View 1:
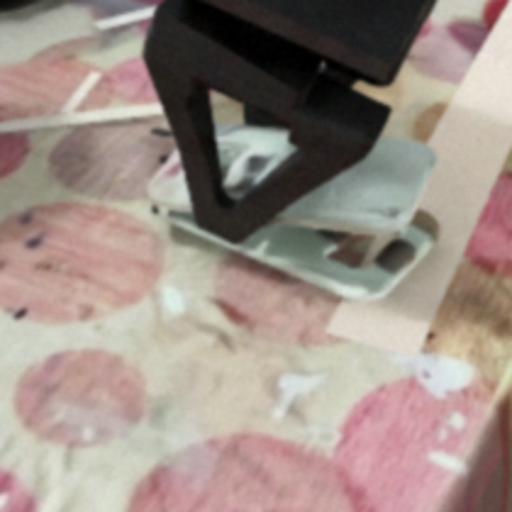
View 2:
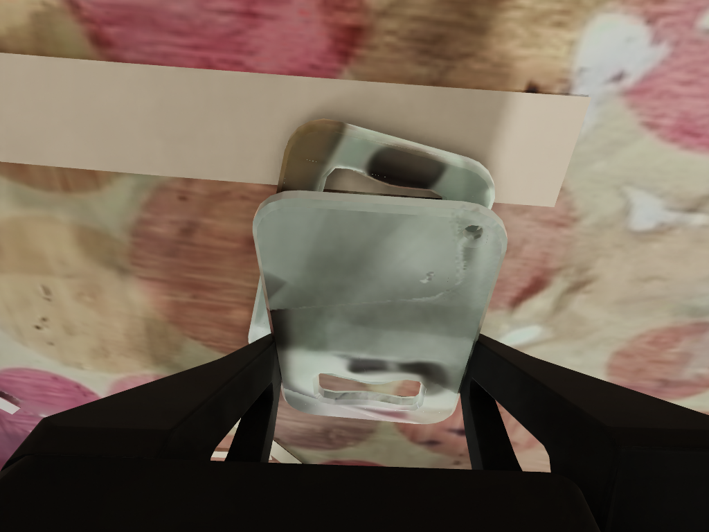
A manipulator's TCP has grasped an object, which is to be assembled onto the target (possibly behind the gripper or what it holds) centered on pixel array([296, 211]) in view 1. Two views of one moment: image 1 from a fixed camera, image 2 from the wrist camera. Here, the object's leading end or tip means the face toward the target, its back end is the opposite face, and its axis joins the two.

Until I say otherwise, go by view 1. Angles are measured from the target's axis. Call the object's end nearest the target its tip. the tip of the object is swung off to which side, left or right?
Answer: right

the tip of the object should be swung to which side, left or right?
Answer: left

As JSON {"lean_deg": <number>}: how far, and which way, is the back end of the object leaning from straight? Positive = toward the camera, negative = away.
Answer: {"lean_deg": -2.9}

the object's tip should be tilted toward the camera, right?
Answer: no

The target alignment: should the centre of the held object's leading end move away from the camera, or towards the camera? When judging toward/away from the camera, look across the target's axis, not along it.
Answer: Away

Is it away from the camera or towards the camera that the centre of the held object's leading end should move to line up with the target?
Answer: Away

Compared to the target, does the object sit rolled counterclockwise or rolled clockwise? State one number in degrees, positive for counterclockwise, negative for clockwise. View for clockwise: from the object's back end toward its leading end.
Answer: +13.1

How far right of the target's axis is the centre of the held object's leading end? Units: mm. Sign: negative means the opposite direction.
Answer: -1.7

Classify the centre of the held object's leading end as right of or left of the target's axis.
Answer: Left
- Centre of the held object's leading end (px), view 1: [292, 181]
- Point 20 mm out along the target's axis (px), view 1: [297, 158]
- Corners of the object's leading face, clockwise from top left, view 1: [198, 130], [444, 154], [403, 241], [138, 208]
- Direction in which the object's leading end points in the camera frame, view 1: [0.15, 0.93, 0.33]
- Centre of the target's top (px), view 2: [354, 282]
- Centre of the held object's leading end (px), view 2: [372, 325]
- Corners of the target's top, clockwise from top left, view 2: [289, 113], [511, 173], [397, 393], [243, 359]
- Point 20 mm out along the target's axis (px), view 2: [348, 339]
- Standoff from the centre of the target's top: 15.0 mm
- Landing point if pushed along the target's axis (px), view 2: [375, 283]
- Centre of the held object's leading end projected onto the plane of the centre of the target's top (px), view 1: [291, 221]
